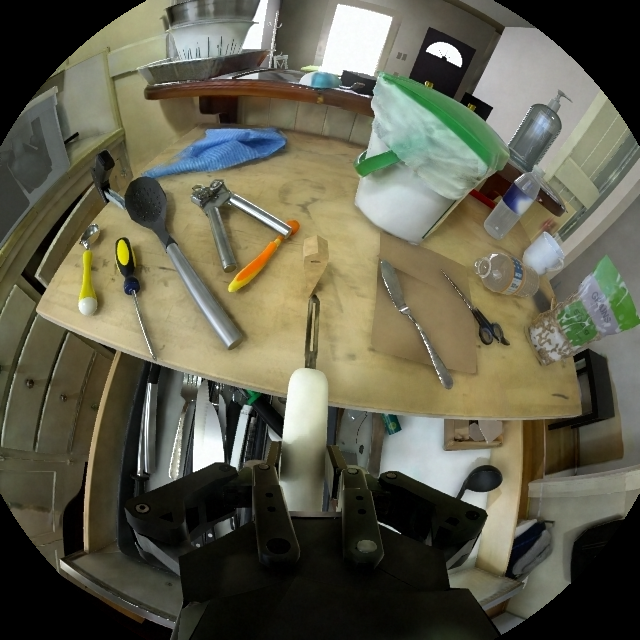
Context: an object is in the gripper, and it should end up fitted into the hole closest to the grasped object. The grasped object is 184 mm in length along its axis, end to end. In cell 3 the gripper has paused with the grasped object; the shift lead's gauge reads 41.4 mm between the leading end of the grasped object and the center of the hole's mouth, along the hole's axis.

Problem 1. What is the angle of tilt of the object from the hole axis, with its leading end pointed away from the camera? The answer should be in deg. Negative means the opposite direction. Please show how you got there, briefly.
Leading end at [315, 294]
50 mm back along its center line: [310, 346]
If it were straight, that would be at [317, 348]
The difference has a component of 1.8 px towards the camera
At about 0.46 px/mm, that's 1.8 / 0.46 = 3.9 mm
Its tail end leans asin(3.9 / 50) = 4° that way, so its leading end points away from the camera
=> 4
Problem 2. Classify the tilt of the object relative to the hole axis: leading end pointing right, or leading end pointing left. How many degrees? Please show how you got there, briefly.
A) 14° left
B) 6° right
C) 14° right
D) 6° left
Leading end at [315, 294]
50 mm back along its center line: [310, 346]
If it were straight, that would be at [317, 348]
The difference has a component of 6.6 px left
At about 1.3 px/mm, that's 6.6 / 1.3 = 5.1 mm
Its tail end leans asin(5.1 / 50) = 6° that way, so its leading end points right
=> B
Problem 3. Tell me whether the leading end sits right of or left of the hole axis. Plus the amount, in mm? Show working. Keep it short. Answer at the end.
Leading end at [315, 294], hole at [316, 261]
Gap along the axis ≈ 41.4 mm
Pushed straight in, it lands at [313, 258]
Its miss has a component of 2.3 px left
Scale that way ≈ 1.03 px/mm
Offset = 2.3 / 1.03 = 2.2 mm
=> left, 2.2 mm
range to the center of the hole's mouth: 24.7 cm
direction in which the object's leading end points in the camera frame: [0.06, -0.85, 0.52]
